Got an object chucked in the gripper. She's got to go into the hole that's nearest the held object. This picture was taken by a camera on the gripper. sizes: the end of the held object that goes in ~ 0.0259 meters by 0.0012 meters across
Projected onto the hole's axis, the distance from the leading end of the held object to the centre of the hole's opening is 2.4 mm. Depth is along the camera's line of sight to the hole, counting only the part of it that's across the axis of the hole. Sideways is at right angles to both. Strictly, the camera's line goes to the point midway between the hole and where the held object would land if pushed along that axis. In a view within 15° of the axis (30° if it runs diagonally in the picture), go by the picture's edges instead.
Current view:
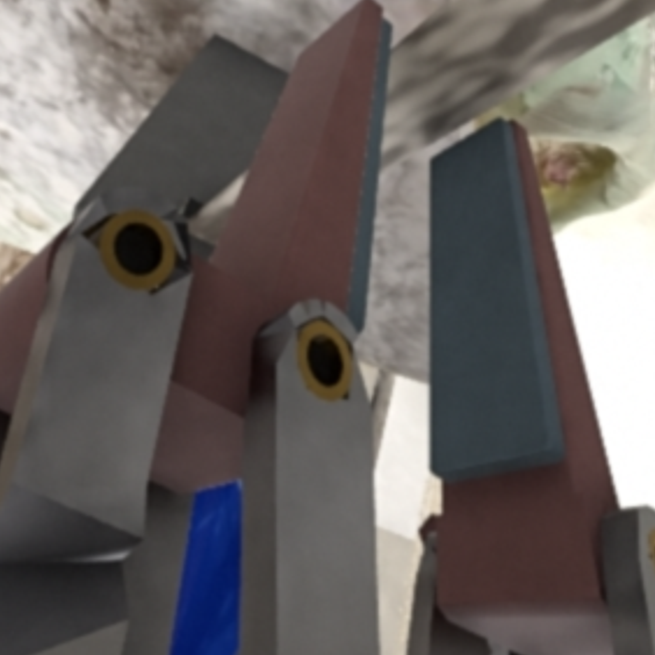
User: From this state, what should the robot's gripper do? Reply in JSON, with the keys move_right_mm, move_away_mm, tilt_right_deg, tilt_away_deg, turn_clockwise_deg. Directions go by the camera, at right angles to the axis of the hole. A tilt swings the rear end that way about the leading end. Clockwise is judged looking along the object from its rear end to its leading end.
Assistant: {"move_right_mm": 3.0, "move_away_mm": 6.8, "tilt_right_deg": -18, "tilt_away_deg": -11, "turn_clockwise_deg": 28}
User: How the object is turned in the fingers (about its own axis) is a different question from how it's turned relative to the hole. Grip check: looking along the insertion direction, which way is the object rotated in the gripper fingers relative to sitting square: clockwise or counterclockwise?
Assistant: Counterclockwise
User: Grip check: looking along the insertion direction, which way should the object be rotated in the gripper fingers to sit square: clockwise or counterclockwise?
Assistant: Clockwise
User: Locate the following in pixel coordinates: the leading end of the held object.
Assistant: [212, 243]
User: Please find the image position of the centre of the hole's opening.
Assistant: [231, 231]
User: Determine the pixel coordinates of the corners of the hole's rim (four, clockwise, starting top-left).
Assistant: [189, 196], [283, 249], [275, 267], [178, 212]
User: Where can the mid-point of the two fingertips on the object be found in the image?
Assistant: [412, 99]
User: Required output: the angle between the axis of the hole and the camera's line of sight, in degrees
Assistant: 27°
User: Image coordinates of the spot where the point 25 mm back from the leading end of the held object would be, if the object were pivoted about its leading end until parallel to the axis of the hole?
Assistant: [235, 199]
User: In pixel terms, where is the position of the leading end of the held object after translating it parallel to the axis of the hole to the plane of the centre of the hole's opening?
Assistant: [211, 246]
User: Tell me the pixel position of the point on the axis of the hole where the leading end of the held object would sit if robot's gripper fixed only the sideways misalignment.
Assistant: [233, 227]
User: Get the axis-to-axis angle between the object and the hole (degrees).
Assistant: 21°
